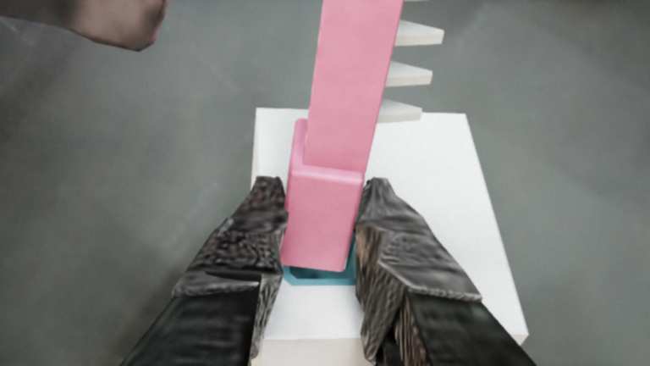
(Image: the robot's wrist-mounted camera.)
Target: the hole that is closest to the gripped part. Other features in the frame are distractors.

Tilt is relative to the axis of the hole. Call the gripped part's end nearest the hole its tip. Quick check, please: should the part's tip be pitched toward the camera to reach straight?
No
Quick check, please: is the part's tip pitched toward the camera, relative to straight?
Yes
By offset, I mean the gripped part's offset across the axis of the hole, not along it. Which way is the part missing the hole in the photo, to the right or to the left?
It's missing it to the left.
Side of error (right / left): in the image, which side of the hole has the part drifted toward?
Left
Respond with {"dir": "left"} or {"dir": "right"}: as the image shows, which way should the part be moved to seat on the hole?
{"dir": "right"}
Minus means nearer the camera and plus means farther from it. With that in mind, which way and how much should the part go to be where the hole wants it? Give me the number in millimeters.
+3.6 mm
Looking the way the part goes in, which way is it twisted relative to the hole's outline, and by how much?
Clockwise, 9°
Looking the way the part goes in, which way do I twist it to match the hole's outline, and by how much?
Counterclockwise, 9°
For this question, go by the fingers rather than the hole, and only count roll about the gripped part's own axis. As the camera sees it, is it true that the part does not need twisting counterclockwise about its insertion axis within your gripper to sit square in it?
No
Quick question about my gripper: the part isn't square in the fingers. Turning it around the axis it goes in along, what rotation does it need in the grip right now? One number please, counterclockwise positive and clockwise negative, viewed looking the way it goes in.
5°
